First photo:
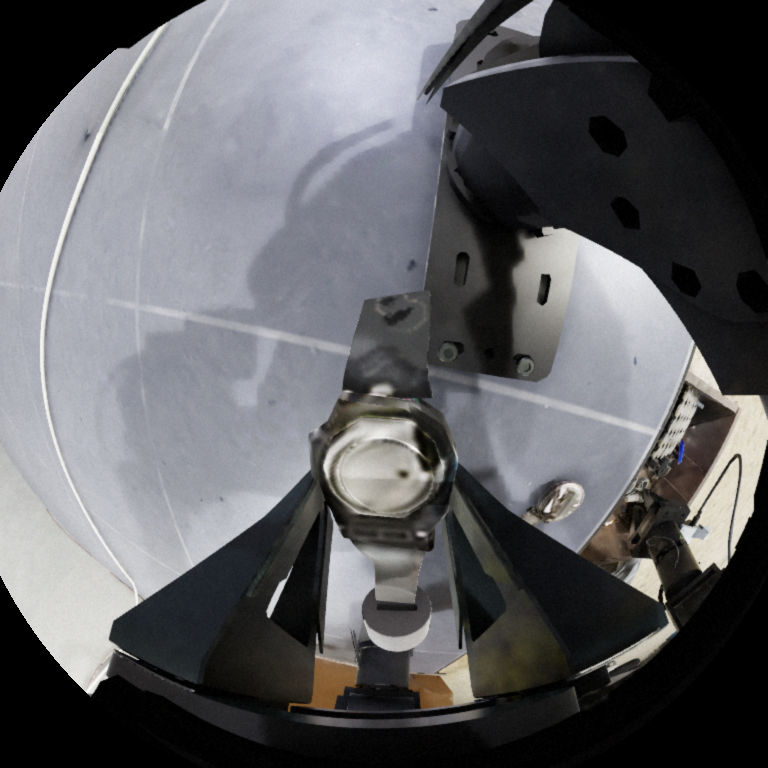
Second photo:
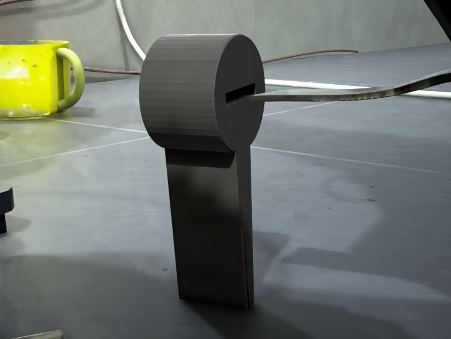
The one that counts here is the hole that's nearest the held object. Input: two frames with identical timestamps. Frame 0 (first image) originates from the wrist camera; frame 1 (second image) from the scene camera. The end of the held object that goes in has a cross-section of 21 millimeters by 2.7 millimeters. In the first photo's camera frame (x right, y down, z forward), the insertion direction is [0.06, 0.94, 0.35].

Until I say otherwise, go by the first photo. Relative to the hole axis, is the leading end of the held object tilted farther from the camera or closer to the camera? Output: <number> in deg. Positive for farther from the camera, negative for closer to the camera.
0
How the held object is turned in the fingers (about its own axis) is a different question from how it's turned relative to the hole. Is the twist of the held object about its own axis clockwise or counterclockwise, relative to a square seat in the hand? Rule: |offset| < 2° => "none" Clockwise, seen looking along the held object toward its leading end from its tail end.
Clockwise
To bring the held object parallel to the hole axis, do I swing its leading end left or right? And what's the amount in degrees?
0°
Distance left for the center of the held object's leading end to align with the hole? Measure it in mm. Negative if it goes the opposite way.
0
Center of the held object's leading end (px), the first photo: [395, 601]
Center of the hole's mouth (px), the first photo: [396, 607]
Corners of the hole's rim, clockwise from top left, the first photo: [376, 603], [417, 604], [417, 610], [375, 610]
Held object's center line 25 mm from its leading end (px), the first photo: [393, 578]
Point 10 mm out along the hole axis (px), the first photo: [395, 599]
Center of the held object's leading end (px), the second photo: [262, 95]
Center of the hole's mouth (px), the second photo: [241, 94]
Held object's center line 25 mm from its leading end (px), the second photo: [337, 97]
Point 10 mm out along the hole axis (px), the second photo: [269, 94]
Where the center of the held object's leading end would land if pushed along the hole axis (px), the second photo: [242, 95]
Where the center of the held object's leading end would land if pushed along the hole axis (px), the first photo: [395, 606]
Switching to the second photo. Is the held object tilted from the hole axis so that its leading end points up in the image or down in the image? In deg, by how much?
0°
